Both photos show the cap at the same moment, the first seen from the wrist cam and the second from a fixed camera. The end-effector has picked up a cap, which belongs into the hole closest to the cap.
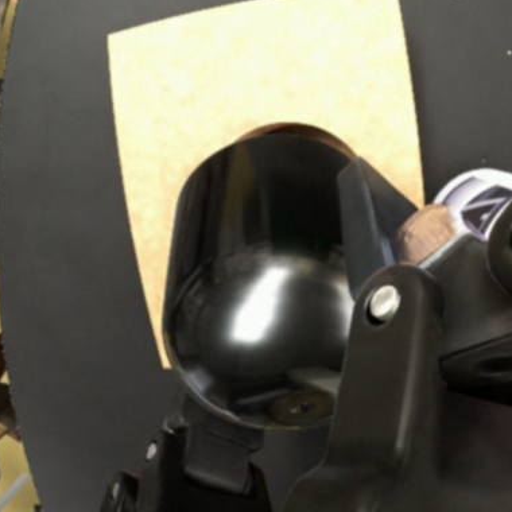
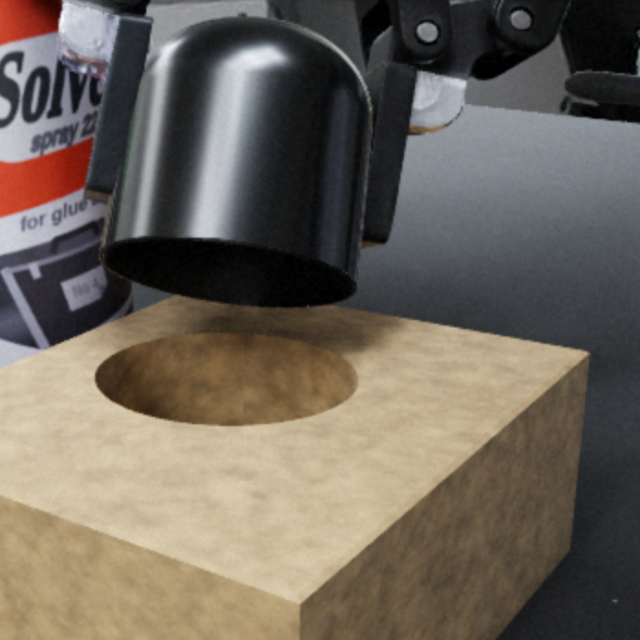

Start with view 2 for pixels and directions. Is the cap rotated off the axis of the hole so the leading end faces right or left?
Left
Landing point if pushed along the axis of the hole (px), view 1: [286, 209]
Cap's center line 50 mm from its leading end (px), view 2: [256, 51]
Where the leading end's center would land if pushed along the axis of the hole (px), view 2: [225, 375]
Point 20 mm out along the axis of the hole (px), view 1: [278, 223]
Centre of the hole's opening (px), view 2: [224, 374]
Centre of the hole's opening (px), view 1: [287, 210]
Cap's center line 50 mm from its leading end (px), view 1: [299, 396]
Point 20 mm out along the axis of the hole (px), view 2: [225, 283]
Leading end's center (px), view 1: [275, 223]
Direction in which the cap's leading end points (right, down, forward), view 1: [-0.12, -0.57, 0.82]
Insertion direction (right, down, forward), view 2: [0.03, 0.95, 0.30]
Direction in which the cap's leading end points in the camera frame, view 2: [-0.16, 0.97, -0.19]
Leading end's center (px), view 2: [225, 276]
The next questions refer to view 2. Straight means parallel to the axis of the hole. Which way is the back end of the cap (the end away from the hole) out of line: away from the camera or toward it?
Away from the camera
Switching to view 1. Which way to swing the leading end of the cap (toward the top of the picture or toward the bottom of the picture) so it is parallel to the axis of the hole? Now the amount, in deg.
Down, 27°
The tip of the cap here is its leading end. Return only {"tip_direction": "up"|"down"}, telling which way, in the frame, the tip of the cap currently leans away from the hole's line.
{"tip_direction": "up"}
